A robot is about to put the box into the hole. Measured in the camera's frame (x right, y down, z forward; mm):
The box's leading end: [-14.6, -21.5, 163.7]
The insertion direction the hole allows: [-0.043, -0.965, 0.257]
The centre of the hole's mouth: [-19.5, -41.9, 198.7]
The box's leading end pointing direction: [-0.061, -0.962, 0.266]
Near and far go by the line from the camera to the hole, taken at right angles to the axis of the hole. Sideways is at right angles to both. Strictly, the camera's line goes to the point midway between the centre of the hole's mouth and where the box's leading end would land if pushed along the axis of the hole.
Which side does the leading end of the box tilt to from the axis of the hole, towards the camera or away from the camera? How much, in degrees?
away, 1°

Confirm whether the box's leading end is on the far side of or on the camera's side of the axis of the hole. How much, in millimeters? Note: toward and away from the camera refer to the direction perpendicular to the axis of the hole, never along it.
camera's side, 29 mm

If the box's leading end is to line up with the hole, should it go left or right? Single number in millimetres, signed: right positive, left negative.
-1

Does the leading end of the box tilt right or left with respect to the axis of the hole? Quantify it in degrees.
left, 1°
